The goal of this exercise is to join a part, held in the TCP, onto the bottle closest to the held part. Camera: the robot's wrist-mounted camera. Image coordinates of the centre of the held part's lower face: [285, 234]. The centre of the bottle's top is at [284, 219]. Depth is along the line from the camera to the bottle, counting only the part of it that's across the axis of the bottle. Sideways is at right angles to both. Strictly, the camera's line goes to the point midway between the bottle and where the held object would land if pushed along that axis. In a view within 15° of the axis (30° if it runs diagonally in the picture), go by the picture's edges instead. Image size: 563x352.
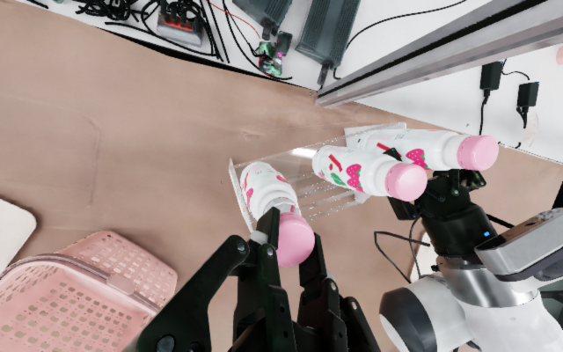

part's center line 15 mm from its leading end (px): [290, 244]
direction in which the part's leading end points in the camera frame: [-0.23, -0.22, 0.95]
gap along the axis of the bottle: 17.8 mm
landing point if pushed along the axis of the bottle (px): [280, 225]
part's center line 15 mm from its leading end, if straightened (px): [290, 243]
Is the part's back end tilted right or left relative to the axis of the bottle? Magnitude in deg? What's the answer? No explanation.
left, 1.4°
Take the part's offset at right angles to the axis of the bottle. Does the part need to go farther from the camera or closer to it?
Closer to the camera, by 3.4 mm.
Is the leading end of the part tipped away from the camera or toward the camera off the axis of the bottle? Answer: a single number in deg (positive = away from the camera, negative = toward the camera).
-1.9
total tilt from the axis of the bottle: 2.3°
